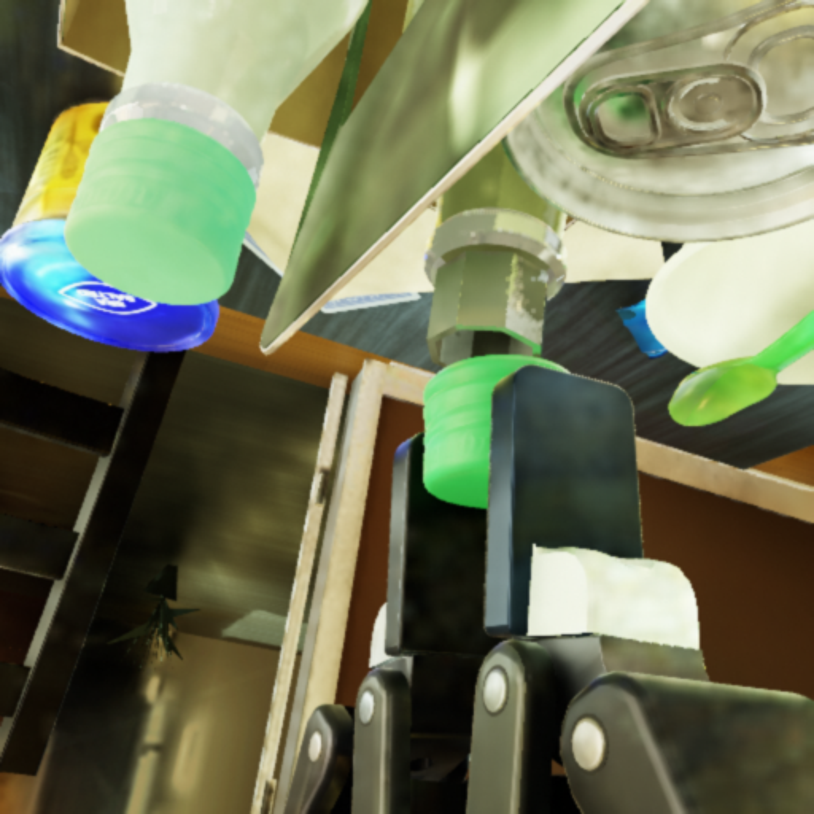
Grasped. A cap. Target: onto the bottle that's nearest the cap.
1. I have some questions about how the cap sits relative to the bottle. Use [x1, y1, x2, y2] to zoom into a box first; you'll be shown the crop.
[320, 210, 600, 490]
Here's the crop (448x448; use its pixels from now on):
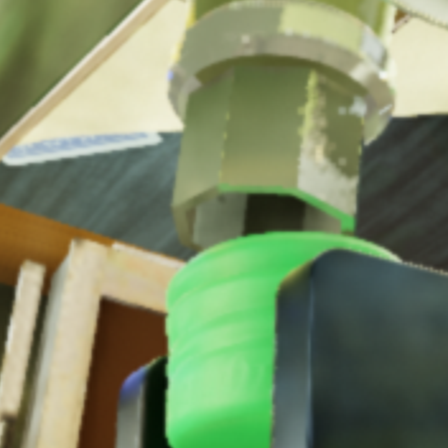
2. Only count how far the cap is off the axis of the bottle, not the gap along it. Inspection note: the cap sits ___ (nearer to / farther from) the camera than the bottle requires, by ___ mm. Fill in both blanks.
Nearer to, 2.7 mm
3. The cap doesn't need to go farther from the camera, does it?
Yes, it does.
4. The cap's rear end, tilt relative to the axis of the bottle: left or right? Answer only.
right
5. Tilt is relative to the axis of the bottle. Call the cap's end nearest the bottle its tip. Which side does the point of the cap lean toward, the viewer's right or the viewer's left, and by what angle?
The viewer's left, 6°
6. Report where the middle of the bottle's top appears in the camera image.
(263, 231)
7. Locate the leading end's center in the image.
(292, 278)
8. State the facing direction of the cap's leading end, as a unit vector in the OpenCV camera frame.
[0.03, -0.93, 0.37]
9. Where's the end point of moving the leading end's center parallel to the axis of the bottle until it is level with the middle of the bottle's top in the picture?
(297, 222)
